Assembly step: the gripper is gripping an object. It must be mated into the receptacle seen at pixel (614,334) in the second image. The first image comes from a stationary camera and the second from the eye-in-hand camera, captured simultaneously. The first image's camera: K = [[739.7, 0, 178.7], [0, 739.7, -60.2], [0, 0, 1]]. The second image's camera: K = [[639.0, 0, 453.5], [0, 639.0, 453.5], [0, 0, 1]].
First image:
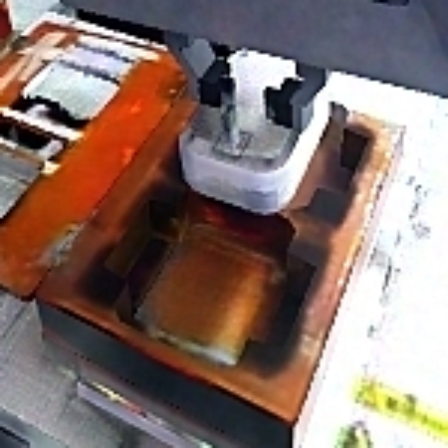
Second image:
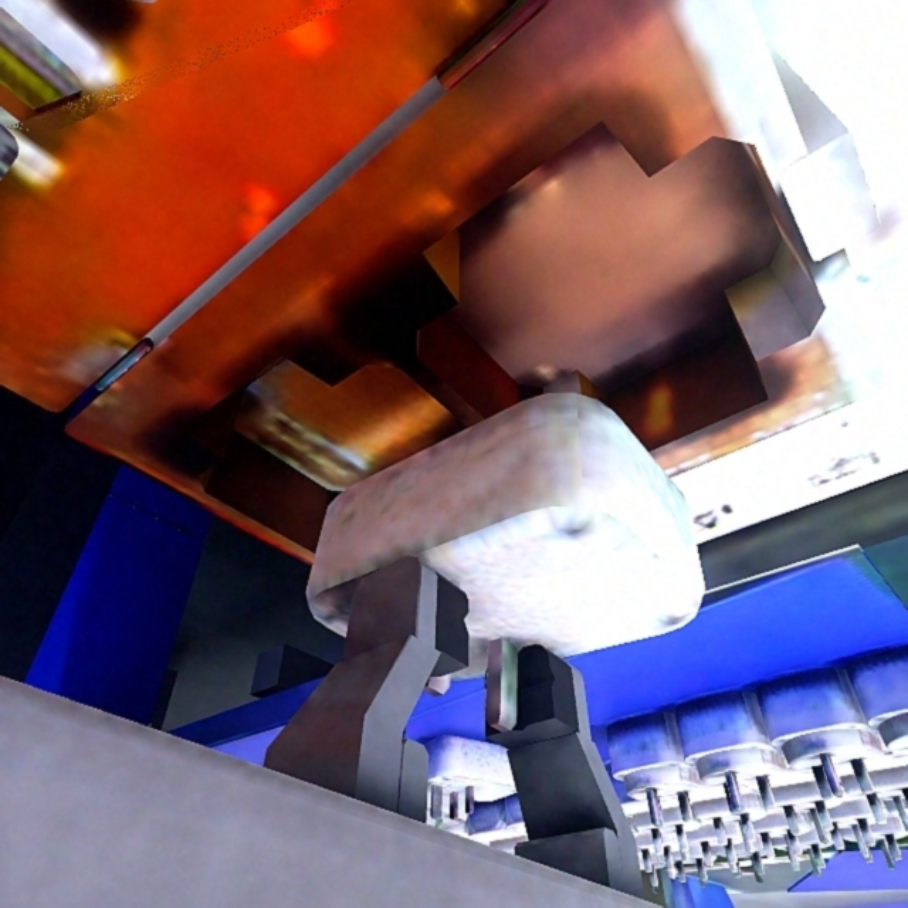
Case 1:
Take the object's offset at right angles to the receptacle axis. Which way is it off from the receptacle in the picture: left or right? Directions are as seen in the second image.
Left
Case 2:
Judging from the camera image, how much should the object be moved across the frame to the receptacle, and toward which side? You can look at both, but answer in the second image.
33.1 mm toward the right
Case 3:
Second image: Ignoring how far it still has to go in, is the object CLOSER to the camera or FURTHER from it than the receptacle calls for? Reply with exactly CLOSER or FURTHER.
FURTHER
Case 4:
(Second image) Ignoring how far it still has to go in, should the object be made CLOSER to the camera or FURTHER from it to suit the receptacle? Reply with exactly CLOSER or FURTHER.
CLOSER
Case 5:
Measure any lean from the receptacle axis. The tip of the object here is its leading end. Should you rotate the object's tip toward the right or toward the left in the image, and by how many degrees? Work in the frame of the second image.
Toward the left, 3.9°
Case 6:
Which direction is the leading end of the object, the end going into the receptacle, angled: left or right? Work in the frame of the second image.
right
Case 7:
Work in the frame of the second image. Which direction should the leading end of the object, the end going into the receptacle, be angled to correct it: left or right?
left
